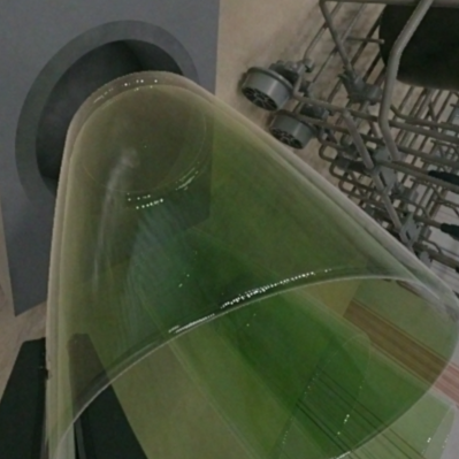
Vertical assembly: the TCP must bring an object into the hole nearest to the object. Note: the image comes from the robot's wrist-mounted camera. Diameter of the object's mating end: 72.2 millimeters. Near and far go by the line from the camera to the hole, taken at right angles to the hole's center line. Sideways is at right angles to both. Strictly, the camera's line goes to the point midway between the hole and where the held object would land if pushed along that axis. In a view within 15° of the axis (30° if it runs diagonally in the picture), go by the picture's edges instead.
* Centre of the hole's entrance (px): x=122, y=129
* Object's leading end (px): x=142, y=139
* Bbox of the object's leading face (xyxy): [65, 69, 214, 198]
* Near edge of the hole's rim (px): x=52, y=88
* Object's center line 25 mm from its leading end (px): x=161, y=181
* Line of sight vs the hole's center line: 40°
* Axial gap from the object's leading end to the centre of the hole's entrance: 12.3 mm
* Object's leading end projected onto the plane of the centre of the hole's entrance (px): x=125, y=129
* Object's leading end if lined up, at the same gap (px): x=139, y=139
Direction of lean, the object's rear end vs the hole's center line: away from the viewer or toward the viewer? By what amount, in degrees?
10° toward
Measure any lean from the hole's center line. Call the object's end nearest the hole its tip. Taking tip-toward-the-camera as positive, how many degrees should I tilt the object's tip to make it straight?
10 degrees
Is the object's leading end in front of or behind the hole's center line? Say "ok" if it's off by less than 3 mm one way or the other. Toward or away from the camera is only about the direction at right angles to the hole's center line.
ok
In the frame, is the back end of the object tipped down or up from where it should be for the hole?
down
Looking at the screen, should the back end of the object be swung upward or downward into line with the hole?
upward
